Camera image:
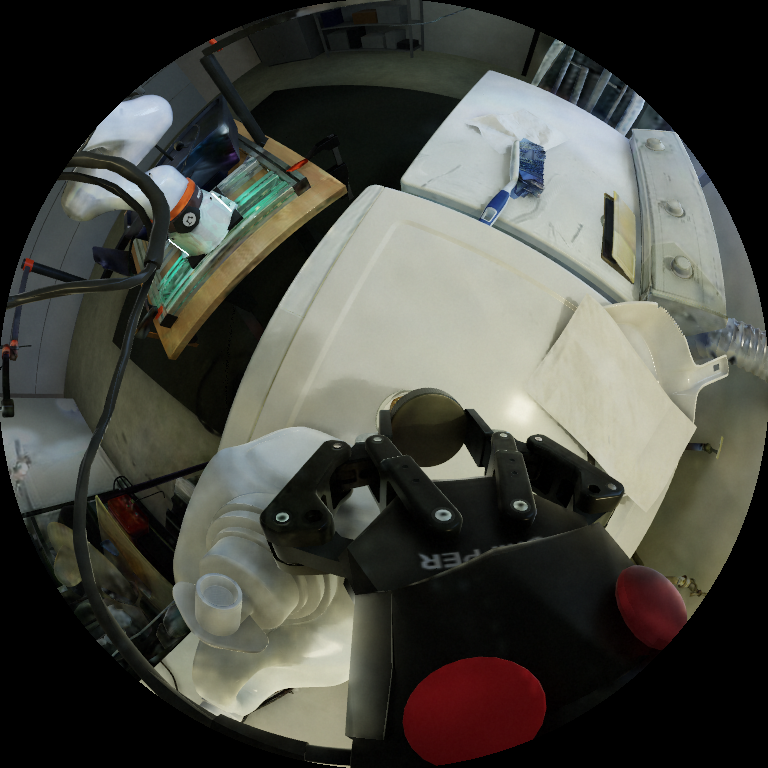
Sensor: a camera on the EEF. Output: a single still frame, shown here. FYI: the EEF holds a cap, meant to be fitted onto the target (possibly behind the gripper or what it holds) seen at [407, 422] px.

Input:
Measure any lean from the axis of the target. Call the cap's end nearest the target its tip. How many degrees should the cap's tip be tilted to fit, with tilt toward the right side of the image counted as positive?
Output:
8°
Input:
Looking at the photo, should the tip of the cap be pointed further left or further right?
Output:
It should be pointed further right.
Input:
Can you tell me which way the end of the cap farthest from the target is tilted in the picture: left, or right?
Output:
Right
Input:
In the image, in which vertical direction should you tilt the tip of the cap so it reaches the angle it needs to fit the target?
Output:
Down
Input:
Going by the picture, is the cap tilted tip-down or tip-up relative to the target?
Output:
tip-up
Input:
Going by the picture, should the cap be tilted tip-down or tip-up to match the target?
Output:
tip-down
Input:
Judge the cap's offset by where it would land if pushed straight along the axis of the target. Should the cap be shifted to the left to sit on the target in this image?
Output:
Yes
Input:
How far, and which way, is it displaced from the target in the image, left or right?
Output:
13 mm right
